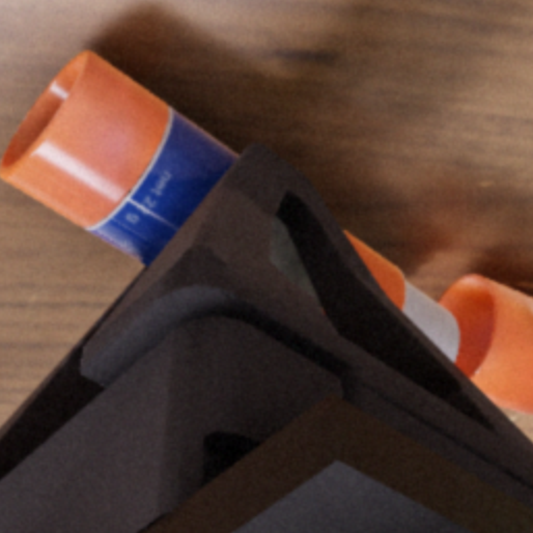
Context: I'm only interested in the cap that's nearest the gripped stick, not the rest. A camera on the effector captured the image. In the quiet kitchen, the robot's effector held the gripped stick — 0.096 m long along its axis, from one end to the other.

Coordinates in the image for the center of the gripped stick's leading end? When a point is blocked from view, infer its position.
(417, 356)
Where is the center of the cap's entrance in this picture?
(458, 330)
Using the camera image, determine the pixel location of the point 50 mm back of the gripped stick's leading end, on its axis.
(245, 243)
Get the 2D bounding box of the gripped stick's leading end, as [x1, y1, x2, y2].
[378, 306, 459, 408]
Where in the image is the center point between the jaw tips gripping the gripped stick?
(235, 210)
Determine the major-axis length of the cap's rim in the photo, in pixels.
110 px
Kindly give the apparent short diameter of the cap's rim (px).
63 px
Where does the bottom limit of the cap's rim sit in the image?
(441, 383)
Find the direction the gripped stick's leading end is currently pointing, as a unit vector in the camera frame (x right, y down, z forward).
[0.72, 0.54, 0.42]
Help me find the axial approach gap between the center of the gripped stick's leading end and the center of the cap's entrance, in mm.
11 mm
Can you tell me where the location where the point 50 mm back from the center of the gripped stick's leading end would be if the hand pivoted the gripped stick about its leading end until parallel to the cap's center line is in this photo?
(213, 285)
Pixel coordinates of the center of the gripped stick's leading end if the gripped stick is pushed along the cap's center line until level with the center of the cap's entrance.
(458, 370)
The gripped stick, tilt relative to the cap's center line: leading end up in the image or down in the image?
down
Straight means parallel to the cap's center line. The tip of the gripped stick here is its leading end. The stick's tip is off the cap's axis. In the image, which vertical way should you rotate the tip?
Up
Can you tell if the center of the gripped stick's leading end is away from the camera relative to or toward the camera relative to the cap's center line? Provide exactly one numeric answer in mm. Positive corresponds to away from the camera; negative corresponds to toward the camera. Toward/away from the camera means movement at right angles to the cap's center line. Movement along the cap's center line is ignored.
-5
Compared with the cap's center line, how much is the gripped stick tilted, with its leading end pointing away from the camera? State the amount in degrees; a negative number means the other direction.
6.1
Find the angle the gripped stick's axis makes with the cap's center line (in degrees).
12.9 degrees
